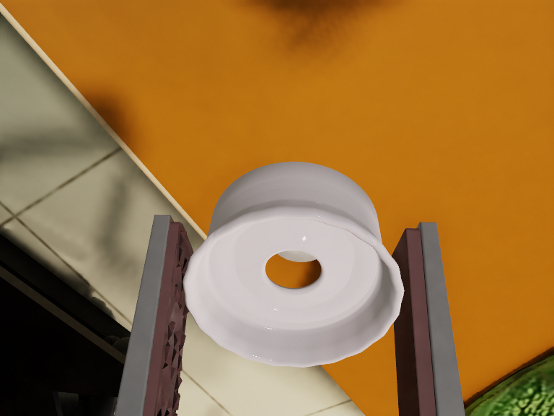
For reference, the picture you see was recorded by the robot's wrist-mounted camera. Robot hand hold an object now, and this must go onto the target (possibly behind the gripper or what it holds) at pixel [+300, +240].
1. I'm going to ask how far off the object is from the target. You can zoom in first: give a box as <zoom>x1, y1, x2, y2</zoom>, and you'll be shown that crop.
<zoom>160, 110, 390, 340</zoom>
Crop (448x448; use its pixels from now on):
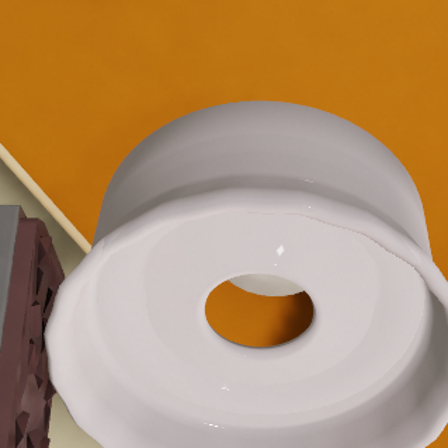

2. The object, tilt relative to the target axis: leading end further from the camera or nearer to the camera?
Nearer

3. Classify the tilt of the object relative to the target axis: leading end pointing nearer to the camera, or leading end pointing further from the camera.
Nearer

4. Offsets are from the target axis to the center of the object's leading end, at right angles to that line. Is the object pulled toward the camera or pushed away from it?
pulled

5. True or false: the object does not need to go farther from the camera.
False

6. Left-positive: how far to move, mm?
-1.7 mm

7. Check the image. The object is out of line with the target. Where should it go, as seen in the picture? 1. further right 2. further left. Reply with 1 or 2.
1

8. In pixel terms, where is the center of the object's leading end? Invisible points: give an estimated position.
(261, 237)

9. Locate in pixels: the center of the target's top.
(274, 253)

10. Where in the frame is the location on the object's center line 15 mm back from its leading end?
(258, 318)

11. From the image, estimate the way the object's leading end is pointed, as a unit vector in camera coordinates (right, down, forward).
[0.05, -0.59, 0.80]

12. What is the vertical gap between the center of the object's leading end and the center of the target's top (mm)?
1.3

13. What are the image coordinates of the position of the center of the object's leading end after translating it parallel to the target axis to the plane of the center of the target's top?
(261, 231)

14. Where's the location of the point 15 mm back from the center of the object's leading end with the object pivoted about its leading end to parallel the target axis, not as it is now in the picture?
(258, 313)

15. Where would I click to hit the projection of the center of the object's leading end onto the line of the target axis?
(273, 259)
